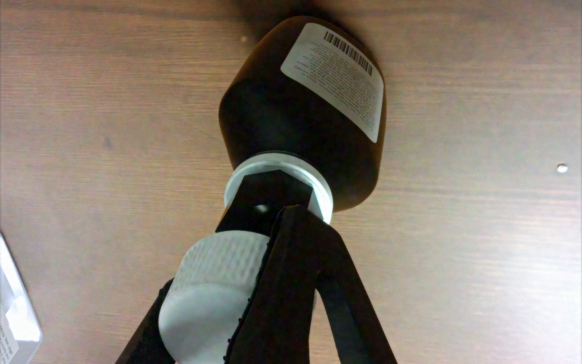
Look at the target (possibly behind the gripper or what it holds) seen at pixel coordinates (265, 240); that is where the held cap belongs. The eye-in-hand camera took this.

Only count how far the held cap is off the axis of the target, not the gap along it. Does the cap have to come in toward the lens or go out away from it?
out
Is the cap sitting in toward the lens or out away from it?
in
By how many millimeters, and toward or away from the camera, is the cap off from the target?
2.8 mm toward the camera.
